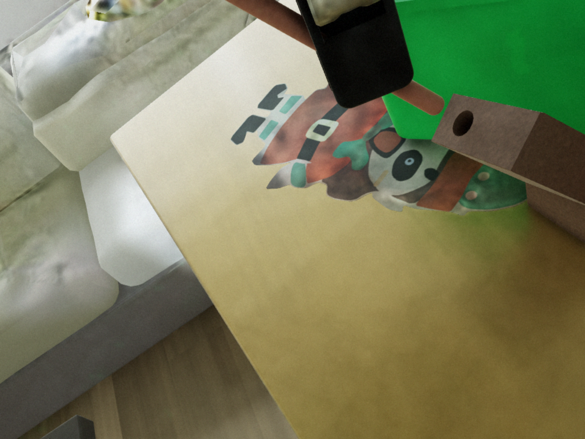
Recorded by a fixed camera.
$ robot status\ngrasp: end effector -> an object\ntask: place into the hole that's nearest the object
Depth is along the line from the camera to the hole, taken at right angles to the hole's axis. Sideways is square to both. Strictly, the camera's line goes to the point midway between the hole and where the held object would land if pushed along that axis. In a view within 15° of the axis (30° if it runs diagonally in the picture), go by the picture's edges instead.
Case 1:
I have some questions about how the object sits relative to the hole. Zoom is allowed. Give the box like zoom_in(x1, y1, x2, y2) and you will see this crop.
zoom_in(380, 70, 490, 180)
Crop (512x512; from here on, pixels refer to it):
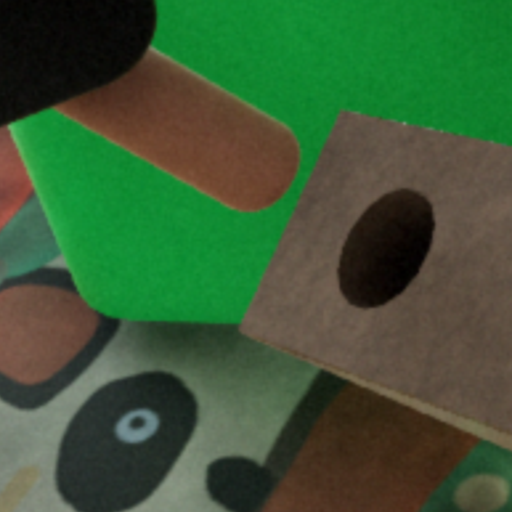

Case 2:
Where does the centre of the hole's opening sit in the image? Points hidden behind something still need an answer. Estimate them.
(385, 248)

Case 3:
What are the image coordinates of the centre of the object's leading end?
(280, 179)

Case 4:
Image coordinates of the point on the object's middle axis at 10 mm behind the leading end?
(157, 109)

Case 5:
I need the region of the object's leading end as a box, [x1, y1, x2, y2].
[249, 137, 313, 222]

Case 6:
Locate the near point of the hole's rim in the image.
(422, 266)

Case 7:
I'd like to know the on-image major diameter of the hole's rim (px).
131 px

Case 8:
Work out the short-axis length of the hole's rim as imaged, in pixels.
79 px

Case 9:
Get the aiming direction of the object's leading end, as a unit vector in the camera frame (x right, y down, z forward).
[0.87, 0.36, 0.34]

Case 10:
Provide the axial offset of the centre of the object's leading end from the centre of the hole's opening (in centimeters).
0.6 cm

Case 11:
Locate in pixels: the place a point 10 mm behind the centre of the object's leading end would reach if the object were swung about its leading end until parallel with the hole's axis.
(160, 122)

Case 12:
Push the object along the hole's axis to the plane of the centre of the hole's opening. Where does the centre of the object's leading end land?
(349, 212)

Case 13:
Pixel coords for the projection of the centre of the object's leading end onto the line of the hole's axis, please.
(315, 215)

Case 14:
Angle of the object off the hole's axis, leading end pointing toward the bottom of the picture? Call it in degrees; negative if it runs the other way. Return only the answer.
3.5

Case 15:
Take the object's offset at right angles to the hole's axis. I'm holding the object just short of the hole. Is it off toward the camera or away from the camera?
It's off away from the camera.

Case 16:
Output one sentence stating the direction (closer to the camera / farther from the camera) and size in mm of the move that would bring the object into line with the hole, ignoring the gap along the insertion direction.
Move it 5 mm closer to the camera.

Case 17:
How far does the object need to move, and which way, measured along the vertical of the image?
1 mm toward the bottom

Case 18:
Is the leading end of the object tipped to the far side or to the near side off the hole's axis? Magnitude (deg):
Near side, 6.7°
